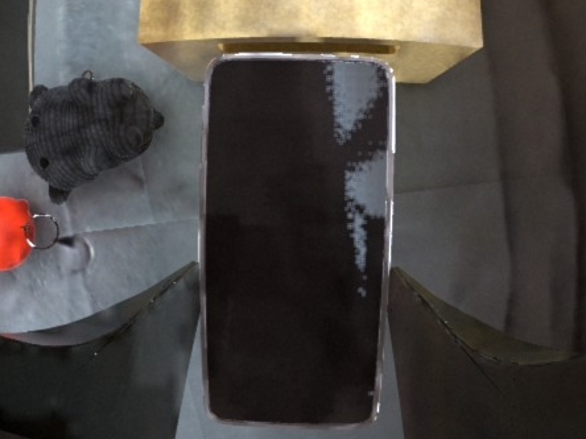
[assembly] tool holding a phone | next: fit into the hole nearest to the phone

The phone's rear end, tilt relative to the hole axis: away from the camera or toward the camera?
Toward

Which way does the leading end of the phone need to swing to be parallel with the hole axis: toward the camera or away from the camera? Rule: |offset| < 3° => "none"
Toward

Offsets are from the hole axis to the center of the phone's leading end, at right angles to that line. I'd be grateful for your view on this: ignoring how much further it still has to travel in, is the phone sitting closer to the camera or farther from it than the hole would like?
closer

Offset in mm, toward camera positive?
14 mm

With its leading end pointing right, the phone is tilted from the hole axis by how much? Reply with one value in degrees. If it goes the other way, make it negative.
+1

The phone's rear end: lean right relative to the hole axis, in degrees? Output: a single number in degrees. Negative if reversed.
-1

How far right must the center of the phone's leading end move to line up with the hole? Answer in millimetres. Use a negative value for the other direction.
+3

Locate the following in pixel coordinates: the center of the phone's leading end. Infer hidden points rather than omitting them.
[299, 57]

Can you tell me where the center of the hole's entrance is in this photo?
[308, 47]

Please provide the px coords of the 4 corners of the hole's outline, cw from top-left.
[216, 43], [401, 45], [393, 54], [223, 52]

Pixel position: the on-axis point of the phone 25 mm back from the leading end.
[297, 124]

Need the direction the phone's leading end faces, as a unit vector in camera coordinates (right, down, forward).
[0.03, -1.00, -0.06]

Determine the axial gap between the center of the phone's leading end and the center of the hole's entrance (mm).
8

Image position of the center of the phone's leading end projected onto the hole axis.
[308, 65]

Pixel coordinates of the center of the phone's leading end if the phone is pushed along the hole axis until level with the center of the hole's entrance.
[300, 37]
